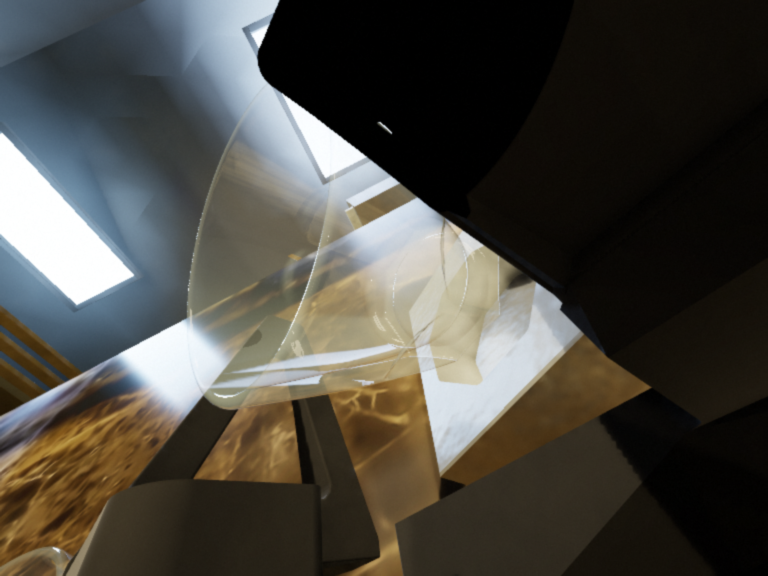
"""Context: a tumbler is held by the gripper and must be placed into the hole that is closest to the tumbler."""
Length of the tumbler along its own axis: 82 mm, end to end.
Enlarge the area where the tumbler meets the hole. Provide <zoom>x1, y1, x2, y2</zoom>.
<zoom>200, 80, 640, 520</zoom>
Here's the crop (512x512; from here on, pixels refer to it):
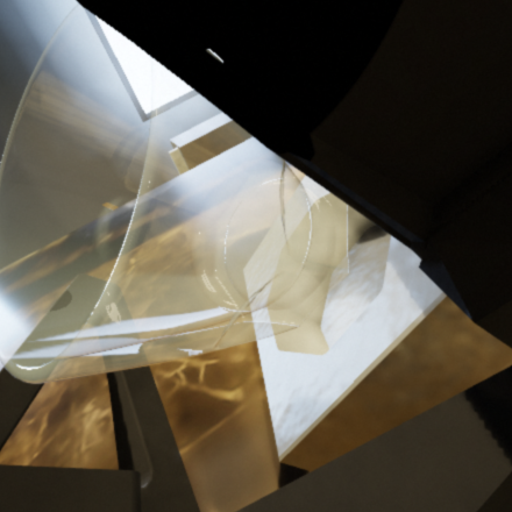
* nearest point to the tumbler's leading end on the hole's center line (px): (272, 243)
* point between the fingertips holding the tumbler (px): (157, 191)
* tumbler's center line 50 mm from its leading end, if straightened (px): (146, 183)
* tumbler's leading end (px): (273, 242)
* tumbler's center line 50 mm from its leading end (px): (165, 211)
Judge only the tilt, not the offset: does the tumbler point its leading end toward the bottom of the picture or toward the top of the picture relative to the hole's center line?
up
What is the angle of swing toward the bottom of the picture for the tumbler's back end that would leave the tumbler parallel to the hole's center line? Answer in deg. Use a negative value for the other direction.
-5
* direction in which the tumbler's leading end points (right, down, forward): [0.70, 0.17, 0.70]
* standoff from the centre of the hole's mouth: 20.7 mm
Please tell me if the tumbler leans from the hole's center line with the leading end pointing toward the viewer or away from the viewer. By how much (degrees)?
away, 31°
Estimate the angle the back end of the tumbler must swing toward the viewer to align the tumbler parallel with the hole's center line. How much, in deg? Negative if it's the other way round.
-31
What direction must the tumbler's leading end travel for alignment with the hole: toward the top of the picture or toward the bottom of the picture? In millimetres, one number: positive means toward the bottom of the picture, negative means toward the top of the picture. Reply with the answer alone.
+0.2
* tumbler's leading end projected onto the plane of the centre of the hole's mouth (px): (319, 264)
